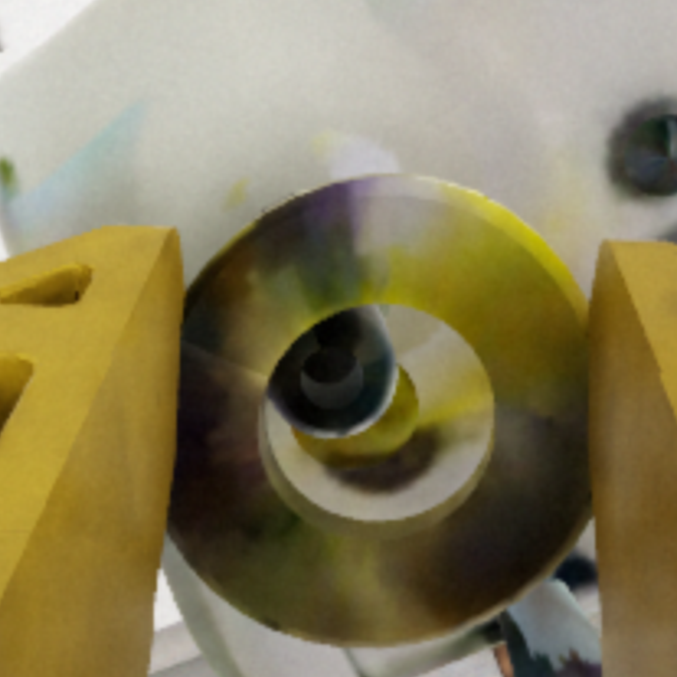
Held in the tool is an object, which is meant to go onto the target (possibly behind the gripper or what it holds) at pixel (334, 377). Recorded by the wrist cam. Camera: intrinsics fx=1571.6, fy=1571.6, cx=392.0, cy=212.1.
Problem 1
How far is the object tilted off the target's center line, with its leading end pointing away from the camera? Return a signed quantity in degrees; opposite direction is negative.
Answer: +9
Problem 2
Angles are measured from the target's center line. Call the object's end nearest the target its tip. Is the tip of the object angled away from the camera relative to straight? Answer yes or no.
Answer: yes
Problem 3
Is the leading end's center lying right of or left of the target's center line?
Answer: Right
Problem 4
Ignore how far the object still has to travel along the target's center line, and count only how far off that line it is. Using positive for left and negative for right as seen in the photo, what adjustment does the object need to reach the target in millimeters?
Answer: +2.6 mm
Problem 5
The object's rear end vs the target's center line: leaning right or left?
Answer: Left
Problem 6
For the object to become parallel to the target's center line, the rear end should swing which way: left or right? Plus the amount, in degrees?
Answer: Right, 5 deg
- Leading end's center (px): (374, 405)
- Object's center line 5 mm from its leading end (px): (373, 420)
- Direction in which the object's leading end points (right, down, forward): [0.01, -0.11, 0.99]
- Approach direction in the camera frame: [-0.11, -0.25, 0.96]
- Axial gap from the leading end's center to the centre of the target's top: 7.6 mm
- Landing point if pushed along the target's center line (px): (365, 371)
